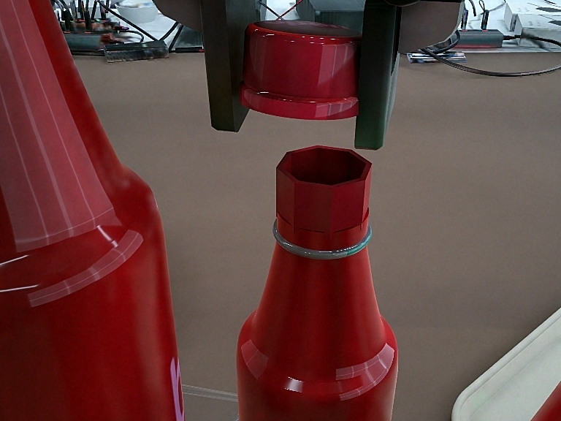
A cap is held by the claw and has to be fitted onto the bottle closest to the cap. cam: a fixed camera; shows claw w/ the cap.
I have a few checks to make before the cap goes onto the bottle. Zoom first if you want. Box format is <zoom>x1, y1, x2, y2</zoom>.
<zoom>190, 0, 490, 300</zoom>
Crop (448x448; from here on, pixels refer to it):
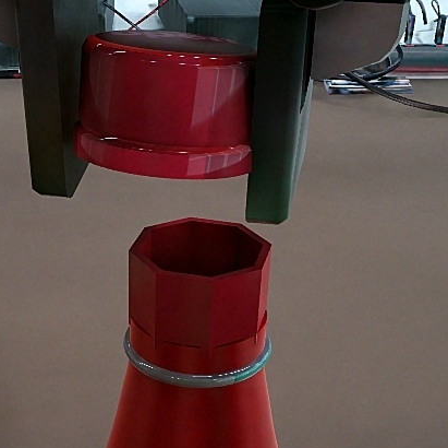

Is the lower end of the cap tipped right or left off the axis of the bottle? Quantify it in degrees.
4° left
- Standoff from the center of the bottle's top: 1.64 cm

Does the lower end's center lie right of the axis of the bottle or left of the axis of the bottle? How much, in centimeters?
0.63 cm left

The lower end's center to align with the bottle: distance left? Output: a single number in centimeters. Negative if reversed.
-0.63

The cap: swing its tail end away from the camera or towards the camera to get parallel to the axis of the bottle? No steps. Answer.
Towards

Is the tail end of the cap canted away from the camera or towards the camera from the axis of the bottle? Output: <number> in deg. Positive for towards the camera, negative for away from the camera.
-8
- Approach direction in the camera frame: [0.00, 0.86, 0.51]
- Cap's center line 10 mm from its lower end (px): [171, 90]
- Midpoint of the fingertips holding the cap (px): [173, 179]
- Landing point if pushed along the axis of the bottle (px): [163, 248]
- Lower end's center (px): [165, 155]
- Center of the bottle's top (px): [200, 247]

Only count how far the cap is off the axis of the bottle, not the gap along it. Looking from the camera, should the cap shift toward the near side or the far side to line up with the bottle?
Far side
